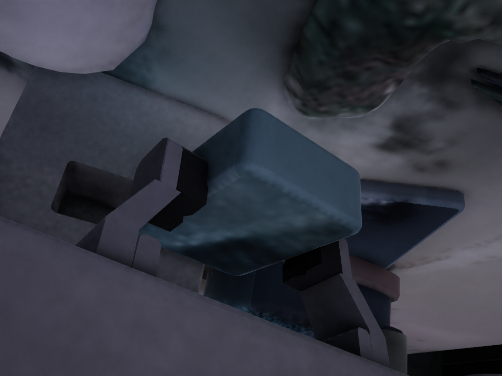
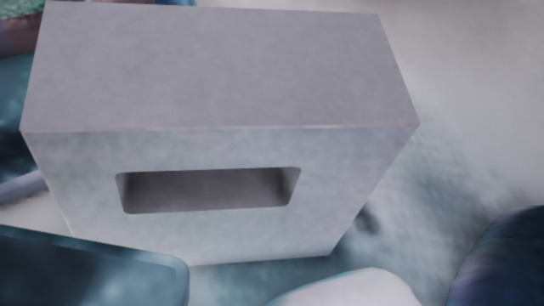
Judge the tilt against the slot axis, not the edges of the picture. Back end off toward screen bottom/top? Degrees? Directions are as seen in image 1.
Toward screen top, 3.2°

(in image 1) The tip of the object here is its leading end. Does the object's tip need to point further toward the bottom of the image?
No

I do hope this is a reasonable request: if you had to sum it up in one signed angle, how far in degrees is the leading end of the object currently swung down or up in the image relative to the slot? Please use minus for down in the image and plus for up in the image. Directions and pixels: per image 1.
-3.2°

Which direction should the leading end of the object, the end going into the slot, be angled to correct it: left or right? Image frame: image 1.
right

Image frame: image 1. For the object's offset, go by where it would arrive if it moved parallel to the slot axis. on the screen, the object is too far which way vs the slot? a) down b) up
a

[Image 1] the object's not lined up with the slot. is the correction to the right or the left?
to the left

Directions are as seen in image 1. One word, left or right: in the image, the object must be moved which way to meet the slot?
left
